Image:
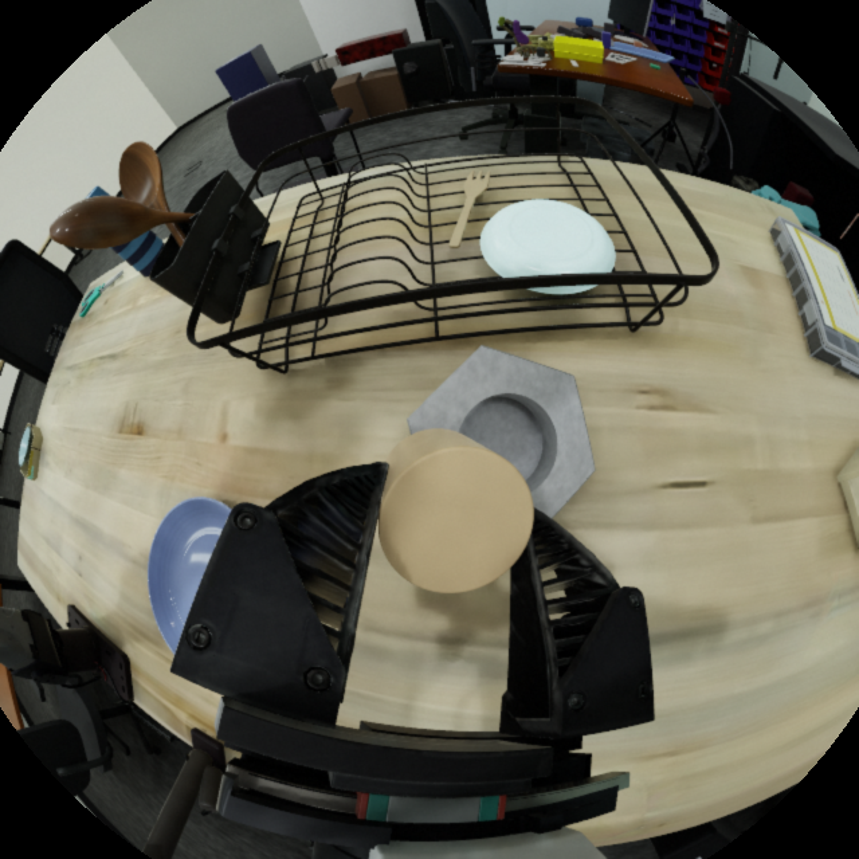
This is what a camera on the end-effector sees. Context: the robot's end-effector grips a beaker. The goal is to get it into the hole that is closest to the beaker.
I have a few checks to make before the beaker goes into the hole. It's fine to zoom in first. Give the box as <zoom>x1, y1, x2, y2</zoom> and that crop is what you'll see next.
<zoom>230, 260, 680, 710</zoom>
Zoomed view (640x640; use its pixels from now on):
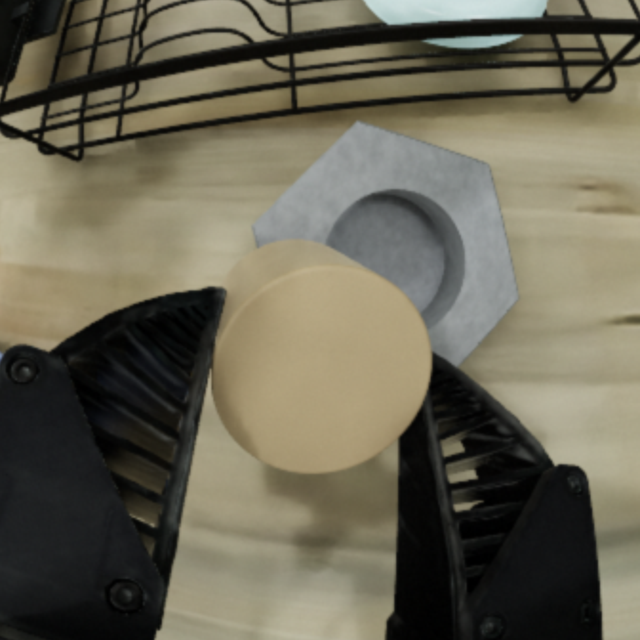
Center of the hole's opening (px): [396, 265]
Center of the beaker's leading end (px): [293, 319]
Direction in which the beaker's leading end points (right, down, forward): [-0.13, -0.11, 0.98]
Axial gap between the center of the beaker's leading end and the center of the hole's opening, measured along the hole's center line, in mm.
Can't tell exactly from this far: probably 10 to 31 mm. A closer look would settle it.
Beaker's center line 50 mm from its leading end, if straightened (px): [308, 352]
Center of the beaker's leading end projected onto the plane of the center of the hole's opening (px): [289, 311]
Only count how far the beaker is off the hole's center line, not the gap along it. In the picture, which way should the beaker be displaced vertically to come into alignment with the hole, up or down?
Up
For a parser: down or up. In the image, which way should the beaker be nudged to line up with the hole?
up
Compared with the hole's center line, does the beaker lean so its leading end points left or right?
Left
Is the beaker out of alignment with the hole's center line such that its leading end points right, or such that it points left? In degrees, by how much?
Left, 4°
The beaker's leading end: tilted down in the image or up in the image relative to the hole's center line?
Up
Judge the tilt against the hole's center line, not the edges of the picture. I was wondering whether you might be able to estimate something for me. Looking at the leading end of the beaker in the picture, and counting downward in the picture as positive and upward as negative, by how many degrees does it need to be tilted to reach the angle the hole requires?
+5°
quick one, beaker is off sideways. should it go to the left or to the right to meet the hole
to the right
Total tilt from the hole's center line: 7°
